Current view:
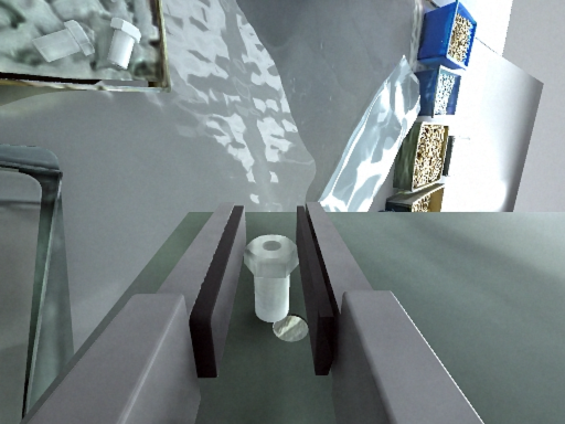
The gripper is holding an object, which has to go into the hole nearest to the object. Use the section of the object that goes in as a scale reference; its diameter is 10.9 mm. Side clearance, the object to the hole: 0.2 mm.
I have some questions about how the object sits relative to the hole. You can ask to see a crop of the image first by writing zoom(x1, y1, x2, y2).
zoom(190, 200, 330, 340)
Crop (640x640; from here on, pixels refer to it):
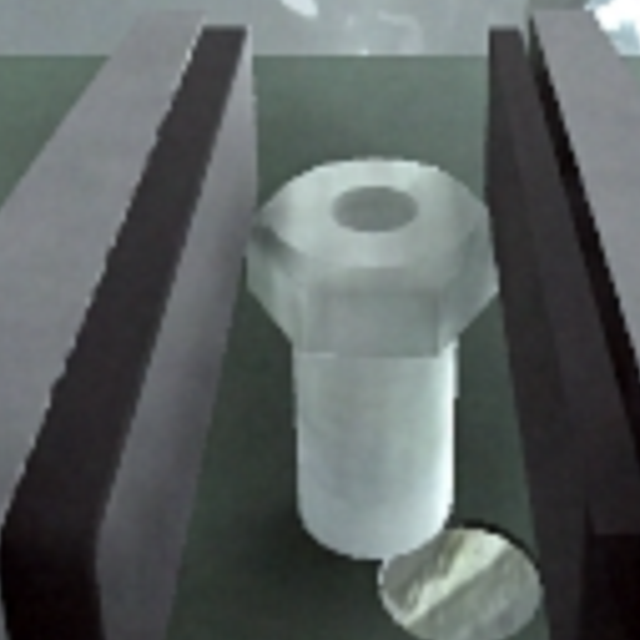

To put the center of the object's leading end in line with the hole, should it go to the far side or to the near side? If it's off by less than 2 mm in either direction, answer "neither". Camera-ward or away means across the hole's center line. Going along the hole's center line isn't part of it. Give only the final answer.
near side

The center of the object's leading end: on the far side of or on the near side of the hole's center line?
far side

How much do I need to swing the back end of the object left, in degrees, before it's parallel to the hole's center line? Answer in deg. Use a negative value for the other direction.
1

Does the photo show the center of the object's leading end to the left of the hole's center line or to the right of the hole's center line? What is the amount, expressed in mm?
left, 6.1 mm

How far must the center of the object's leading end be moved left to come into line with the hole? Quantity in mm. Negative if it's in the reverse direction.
-6.1

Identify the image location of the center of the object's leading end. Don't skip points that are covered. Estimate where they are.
[375, 507]

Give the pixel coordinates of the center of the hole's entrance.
[460, 579]

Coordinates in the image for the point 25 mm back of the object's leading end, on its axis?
[374, 208]

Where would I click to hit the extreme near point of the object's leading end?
[372, 566]

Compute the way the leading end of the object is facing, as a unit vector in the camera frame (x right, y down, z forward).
[-0.01, 0.92, 0.40]

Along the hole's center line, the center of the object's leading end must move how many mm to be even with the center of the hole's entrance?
1.9 mm

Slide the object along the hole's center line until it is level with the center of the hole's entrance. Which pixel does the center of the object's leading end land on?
[375, 526]

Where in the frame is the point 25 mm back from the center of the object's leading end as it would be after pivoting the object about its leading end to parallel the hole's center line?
[370, 208]

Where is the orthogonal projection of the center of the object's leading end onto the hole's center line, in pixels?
[461, 559]
